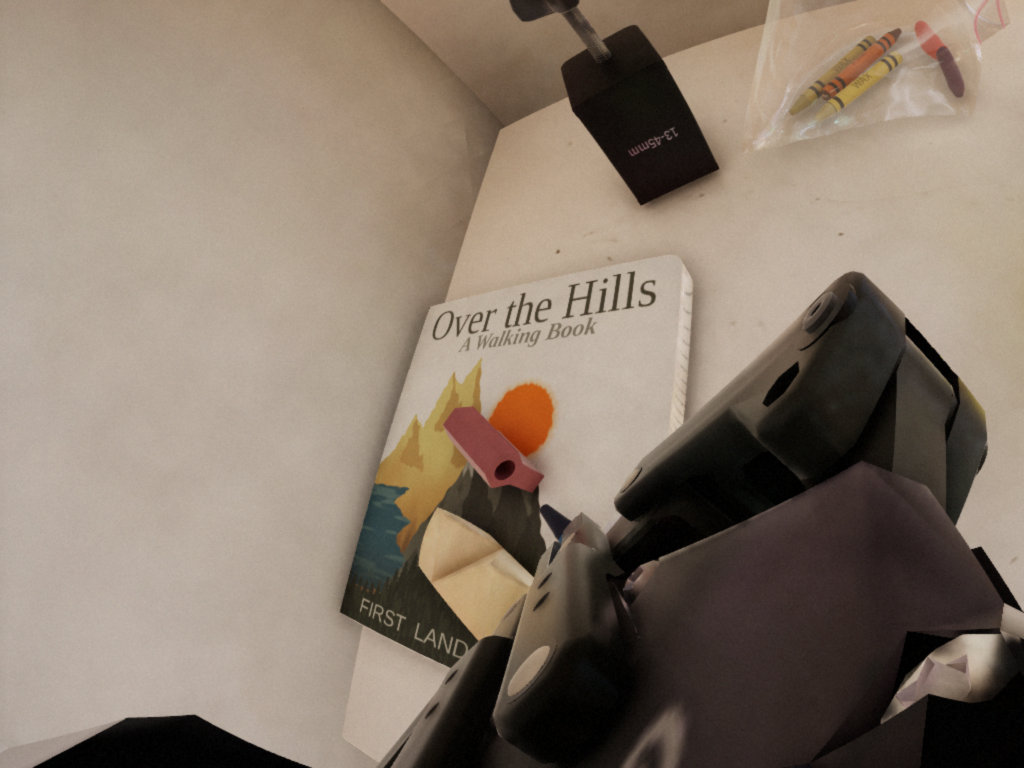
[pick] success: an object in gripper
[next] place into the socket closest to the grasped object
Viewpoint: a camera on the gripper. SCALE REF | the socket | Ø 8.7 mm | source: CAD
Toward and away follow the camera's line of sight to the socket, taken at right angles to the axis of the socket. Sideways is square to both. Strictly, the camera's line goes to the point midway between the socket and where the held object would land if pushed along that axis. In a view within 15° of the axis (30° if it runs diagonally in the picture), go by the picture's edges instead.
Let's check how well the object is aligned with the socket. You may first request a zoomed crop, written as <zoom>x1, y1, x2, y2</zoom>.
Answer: <zoom>460, 400, 600, 540</zoom>
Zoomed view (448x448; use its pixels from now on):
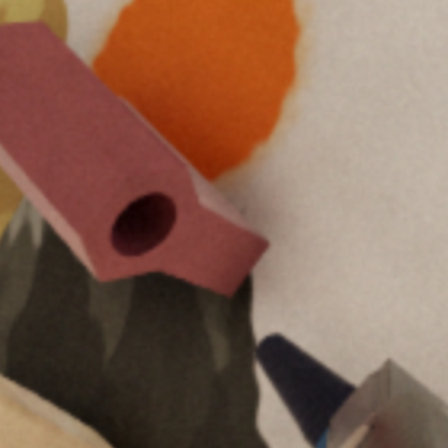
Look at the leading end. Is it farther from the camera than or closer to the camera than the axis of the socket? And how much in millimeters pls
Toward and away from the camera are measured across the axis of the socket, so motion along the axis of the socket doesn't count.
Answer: Closer, 7.9 mm
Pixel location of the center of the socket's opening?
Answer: x=144, y=225
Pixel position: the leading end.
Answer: x=266, y=344
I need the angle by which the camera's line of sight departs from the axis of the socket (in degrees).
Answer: 49°
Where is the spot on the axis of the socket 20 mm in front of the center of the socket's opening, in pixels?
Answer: x=243, y=330
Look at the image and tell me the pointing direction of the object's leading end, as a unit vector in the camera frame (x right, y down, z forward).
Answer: [-0.56, -0.49, 0.67]
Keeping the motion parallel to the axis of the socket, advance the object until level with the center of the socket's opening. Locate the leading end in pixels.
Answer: x=117, y=186
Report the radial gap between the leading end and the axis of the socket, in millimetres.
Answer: 7.9 mm
